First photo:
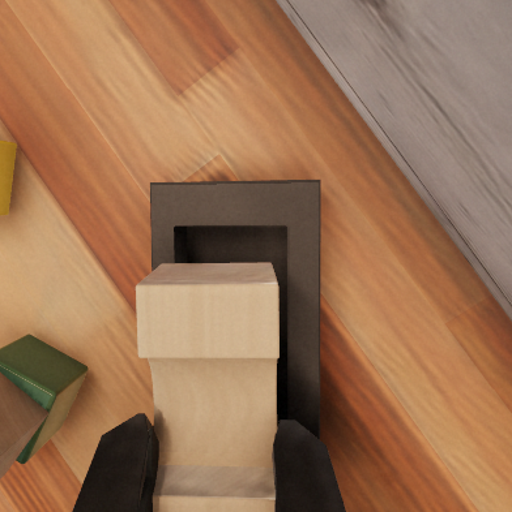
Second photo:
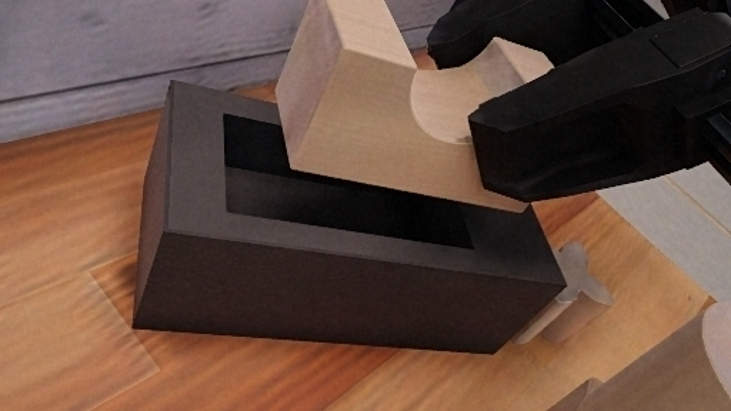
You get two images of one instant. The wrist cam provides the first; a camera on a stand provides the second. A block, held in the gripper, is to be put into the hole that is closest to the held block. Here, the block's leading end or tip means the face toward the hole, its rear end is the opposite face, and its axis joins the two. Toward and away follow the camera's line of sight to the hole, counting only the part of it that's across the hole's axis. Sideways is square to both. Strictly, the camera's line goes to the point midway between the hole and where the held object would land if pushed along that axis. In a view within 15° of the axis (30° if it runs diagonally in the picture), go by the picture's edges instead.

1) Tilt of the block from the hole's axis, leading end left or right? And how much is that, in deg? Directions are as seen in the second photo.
2.0° right
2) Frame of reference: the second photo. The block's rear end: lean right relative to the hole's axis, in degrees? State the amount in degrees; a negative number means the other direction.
-2.0
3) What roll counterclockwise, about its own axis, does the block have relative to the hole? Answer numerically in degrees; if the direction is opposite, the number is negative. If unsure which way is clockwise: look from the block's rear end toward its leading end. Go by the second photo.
+0.6
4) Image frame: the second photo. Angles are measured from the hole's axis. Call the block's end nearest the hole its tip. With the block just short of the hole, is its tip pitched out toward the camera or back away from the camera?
Out toward the camera
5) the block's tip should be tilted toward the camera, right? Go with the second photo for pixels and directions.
no
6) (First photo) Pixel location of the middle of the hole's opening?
[230, 335]
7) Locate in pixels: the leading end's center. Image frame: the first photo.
[218, 375]
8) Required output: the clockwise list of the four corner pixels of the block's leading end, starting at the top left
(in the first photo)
[160, 263], [272, 262], [275, 485], [167, 482]
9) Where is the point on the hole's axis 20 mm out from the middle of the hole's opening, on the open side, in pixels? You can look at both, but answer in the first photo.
[220, 357]
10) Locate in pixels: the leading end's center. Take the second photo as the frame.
[400, 153]
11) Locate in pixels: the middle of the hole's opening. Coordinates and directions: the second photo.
[350, 182]
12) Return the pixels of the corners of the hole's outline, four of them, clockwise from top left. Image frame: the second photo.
[222, 112], [443, 160], [474, 249], [226, 212]
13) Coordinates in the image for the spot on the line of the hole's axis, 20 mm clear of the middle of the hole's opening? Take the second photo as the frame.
[384, 124]
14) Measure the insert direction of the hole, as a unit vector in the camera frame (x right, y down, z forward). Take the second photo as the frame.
[-0.40, 0.65, 0.65]
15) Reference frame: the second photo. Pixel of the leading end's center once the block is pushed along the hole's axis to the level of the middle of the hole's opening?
[376, 191]
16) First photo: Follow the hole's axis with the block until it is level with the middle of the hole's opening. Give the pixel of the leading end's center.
[225, 358]
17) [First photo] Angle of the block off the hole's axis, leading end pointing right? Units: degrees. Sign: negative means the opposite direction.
-5.0
